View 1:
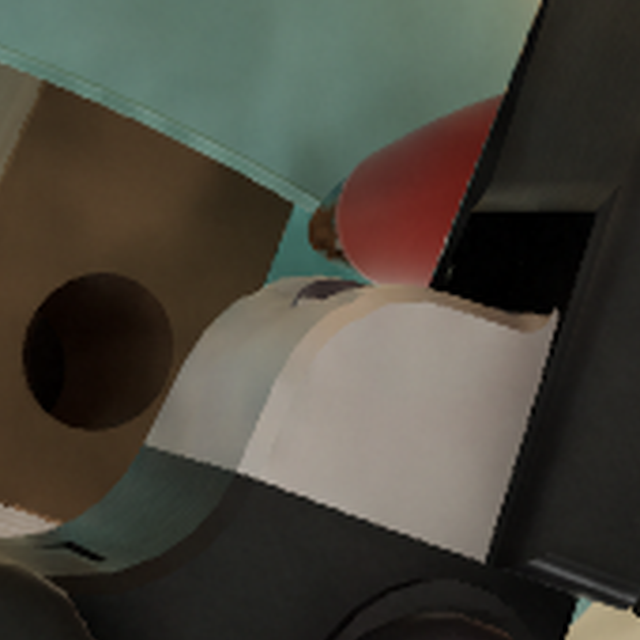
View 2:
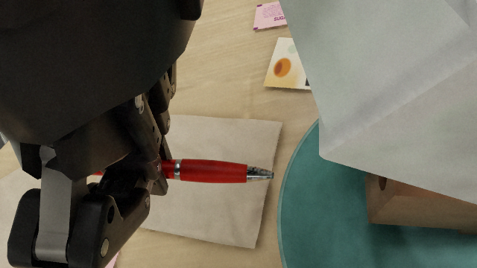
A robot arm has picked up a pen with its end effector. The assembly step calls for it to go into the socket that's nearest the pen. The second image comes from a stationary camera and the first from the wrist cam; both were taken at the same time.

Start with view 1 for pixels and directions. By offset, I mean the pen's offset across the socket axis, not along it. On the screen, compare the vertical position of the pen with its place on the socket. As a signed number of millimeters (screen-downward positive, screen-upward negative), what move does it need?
+5.4 mm
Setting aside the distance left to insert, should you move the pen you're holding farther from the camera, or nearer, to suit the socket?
Nearer
